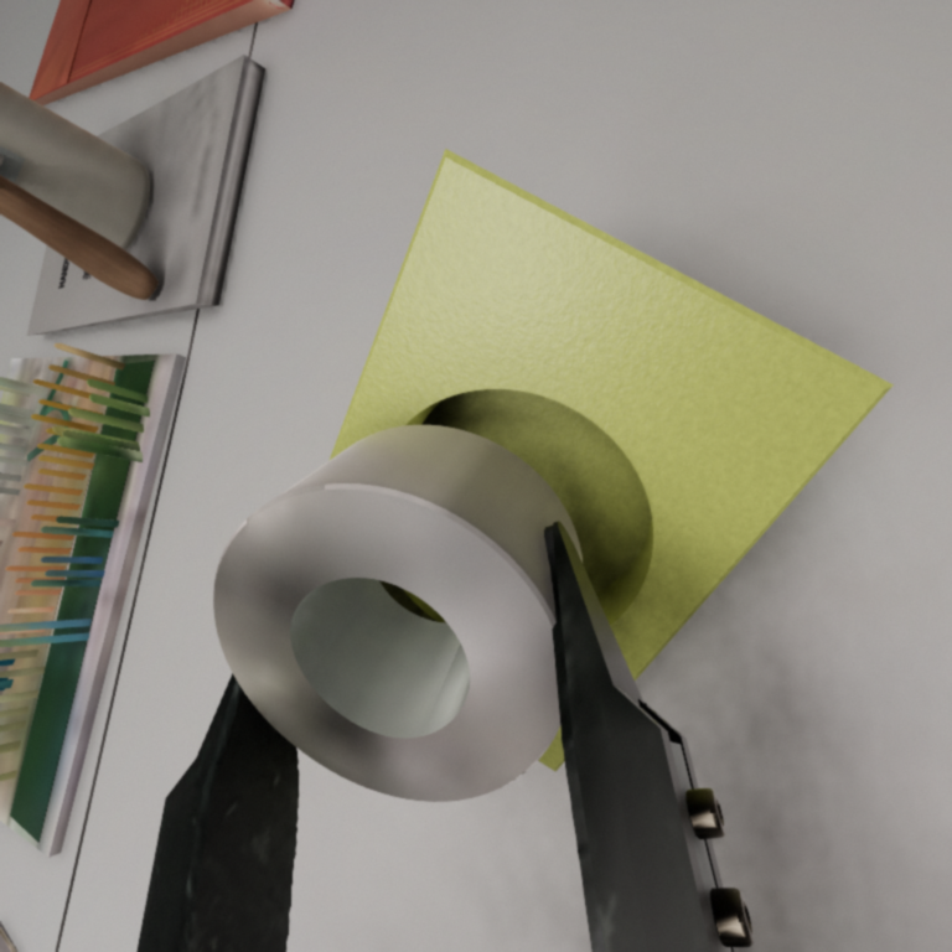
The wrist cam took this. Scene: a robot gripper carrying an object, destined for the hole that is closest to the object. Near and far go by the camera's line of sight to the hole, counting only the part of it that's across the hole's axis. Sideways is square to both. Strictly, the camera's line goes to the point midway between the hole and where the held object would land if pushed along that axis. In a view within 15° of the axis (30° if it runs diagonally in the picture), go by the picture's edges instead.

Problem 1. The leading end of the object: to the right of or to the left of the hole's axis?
Left
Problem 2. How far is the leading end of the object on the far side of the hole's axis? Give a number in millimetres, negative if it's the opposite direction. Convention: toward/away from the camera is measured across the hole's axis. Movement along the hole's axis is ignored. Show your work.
Leading end at (437, 562), hole at (502, 531)
Gap along the axis ≈ 8.2 mm
Pushed straight in, it lands at (450, 545)
Its miss has a component of 40.7 px further from the camera
Scale that way ≈ 3.75 px/mm
Offset = 40.7 / 3.75 = 10.9 mm
Answer: 10.9
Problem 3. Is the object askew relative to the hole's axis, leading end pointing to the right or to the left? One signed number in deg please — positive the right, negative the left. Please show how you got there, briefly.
Leading end at (437, 562)
30 mm back along its center line: (382, 651)
If it were straight, that would be at (375, 647)
The difference has a component of 8.8 px to the right
At about 5.89 px/mm, that's 8.8 / 5.89 = 1.5 mm
Its back end leans asin(1.5 / 30) = 3° that way, so its leading end points to the left
Answer: -3
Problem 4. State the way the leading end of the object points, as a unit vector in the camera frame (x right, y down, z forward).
[0.25, -0.36, 0.90]
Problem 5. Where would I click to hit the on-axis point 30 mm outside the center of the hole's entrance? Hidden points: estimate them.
(459, 605)
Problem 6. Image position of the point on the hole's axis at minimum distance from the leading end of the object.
(492, 548)
